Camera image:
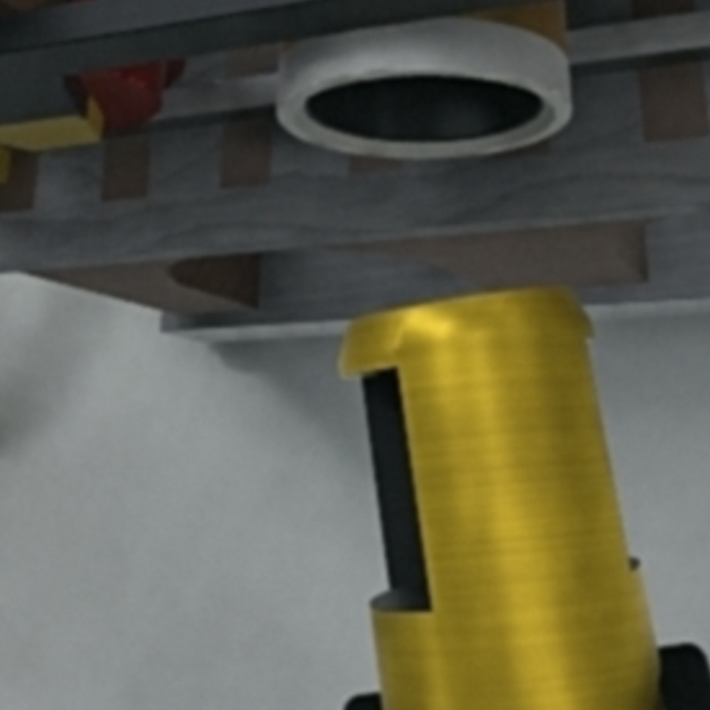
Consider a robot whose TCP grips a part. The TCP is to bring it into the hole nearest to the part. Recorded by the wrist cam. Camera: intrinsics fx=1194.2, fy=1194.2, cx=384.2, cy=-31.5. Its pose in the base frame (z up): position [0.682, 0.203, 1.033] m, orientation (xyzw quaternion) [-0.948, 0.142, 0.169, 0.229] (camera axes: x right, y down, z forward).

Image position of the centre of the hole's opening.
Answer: (423, 116)
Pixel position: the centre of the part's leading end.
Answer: (459, 305)
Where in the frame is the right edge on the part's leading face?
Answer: (574, 287)
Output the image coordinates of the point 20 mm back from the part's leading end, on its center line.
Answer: (487, 475)
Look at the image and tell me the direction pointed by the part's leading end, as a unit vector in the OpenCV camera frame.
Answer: [-0.15, -0.93, 0.34]
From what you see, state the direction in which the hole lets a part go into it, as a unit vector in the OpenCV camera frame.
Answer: [-0.01, -0.91, 0.40]
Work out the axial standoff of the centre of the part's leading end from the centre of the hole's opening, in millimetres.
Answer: 27 mm
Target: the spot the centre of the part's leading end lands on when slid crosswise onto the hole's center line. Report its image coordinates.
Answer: (426, 312)
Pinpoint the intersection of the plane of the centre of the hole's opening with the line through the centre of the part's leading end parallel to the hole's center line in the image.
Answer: (453, 104)
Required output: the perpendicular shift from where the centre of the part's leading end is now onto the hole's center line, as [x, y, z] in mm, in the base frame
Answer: [-5.7, 1.3, -3.7]
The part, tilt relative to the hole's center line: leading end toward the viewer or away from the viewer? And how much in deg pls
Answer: Toward, 4°
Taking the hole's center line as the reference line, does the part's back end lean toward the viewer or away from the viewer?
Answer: Away
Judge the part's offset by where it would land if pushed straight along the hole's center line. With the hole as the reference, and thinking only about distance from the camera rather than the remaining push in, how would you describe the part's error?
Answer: Closer to the camera than the target
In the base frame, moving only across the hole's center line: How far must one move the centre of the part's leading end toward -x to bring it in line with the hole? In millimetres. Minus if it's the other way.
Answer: +6
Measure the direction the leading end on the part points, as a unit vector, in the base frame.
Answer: [0.10, 0.99, 0.13]
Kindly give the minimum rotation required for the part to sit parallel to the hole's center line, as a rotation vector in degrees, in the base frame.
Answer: [-6, 1, -6]
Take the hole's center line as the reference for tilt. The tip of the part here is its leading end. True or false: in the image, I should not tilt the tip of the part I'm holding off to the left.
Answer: True
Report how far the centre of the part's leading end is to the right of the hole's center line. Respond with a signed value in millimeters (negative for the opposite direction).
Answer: +4
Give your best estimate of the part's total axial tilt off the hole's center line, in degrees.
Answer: 9°
